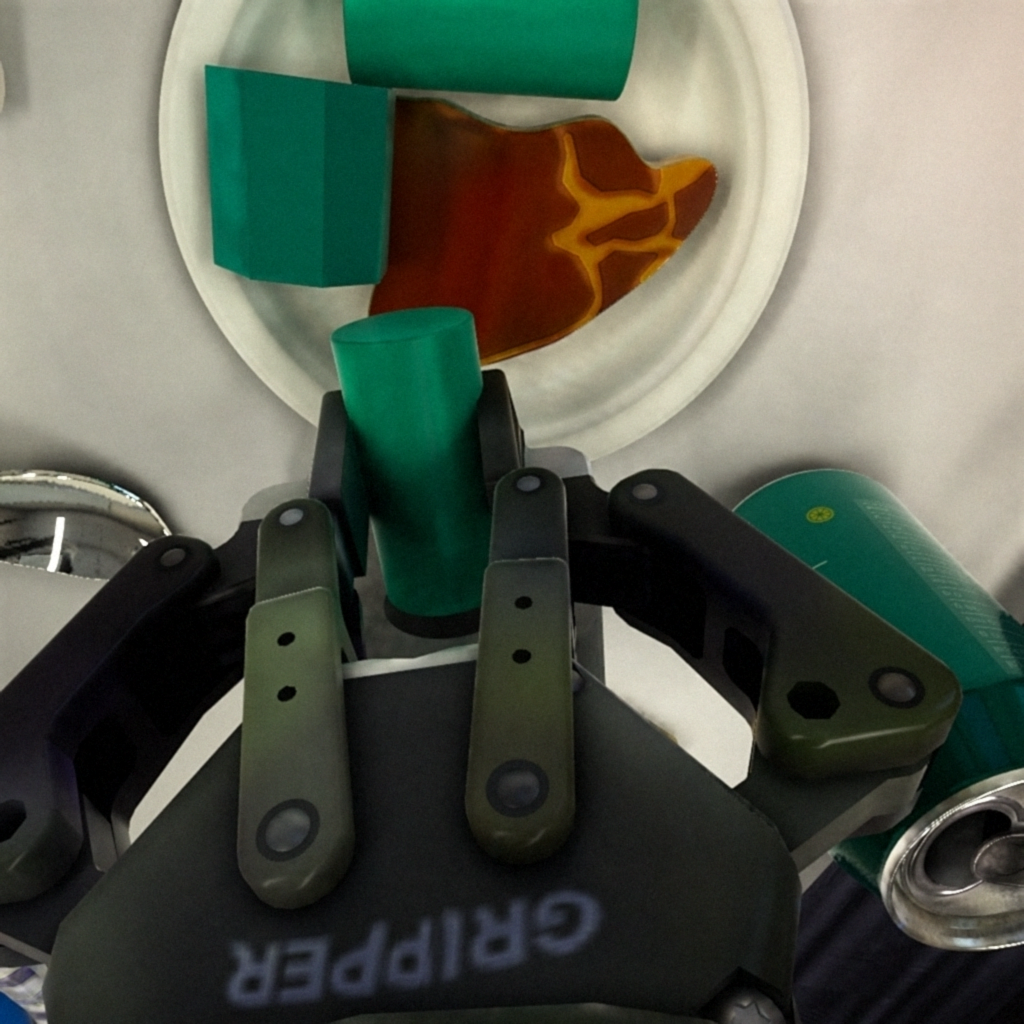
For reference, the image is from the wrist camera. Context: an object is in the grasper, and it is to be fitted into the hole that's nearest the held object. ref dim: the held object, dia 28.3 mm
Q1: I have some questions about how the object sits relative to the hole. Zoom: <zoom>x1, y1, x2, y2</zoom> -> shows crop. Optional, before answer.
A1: <zoom>180, 300, 620, 740</zoom>
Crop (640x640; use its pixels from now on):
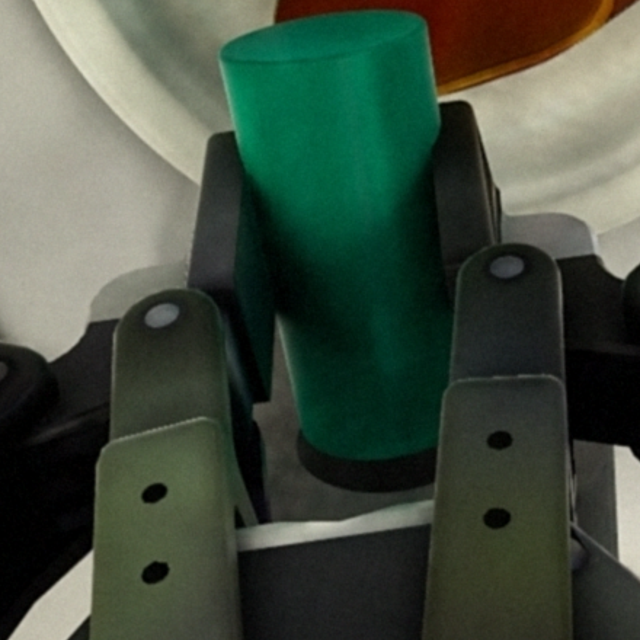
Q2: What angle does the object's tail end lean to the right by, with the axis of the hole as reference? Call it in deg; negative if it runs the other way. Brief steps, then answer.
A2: Leading end at [391, 410]
50 mm back along its center line: [334, 102]
If it were straight, that would be at [343, 108]
The difference has a component of 7.6 px to the left
At about 7.32 px/mm, that's 7.6 / 7.32 = 1.0 mm
Its tail end leans asin(1.0 / 50) = 1° that way, so its leading end points to the right
=> -1
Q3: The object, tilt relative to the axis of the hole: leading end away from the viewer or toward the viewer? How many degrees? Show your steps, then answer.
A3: If it were straight, the object would be seen about 56° from end-on
It's seen about 60° from end-on
Its tail end leans 60 - 56 = 4° away from the viewer, so its leading end points toward the viewer
=> 4° toward
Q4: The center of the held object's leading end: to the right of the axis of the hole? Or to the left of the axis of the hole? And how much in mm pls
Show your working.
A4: Leading end at [391, 410], hole at [395, 429]
Gap along the axis ≈ 3.5 mm
Pushed straight in, it lands at [393, 428]
Its miss has a component of 1.6 px to the left
Scale that way ≈ 6.34 px/mm
Offset = 1.6 / 6.34 = 0.3 mm
=> 0.3 mm left
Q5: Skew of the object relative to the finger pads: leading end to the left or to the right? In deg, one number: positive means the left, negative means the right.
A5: 0
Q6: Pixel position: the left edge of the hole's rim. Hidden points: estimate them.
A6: [295, 446]
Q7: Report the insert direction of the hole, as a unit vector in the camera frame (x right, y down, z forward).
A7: [0.09, 0.87, 0.49]
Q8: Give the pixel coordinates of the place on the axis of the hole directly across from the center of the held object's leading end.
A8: [392, 411]
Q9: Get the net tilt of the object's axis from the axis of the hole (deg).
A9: 4
